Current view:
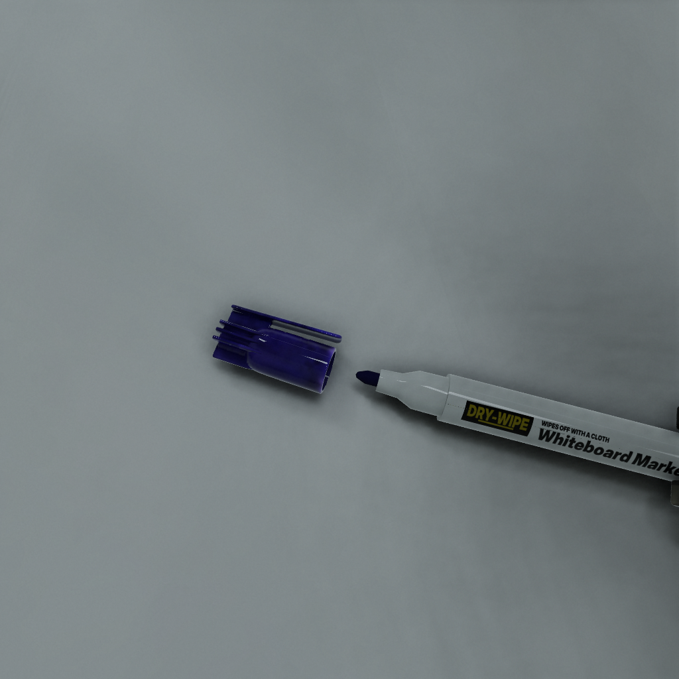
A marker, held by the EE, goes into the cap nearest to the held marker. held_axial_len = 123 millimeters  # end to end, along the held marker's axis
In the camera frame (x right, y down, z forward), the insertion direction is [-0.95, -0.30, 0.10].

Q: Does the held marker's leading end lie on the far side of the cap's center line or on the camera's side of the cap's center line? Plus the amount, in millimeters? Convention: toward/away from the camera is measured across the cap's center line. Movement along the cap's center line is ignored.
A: Hard to tell from this view: somewhere between 2.0 mm to the camera's side and 12.0 mm to the far side. I'd look again from closer, or from another side.
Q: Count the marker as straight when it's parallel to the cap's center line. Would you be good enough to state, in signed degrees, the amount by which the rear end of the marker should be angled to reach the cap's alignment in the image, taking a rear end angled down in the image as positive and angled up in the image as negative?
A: +4°
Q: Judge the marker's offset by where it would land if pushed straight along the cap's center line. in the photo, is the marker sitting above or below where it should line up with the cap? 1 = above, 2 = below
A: 1
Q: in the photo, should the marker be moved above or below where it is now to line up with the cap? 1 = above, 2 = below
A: 2
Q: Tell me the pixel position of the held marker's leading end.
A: [355, 374]
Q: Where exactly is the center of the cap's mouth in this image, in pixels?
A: [328, 370]
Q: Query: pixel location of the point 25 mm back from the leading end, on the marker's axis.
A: [432, 394]
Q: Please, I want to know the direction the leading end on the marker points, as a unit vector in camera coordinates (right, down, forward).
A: [-0.97, -0.24, 0.09]
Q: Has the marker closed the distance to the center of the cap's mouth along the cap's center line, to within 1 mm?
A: no
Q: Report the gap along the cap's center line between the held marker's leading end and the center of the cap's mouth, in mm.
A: 8.5
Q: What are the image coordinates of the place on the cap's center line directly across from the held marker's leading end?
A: [353, 379]
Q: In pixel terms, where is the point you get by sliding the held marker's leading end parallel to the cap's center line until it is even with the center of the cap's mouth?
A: [330, 365]
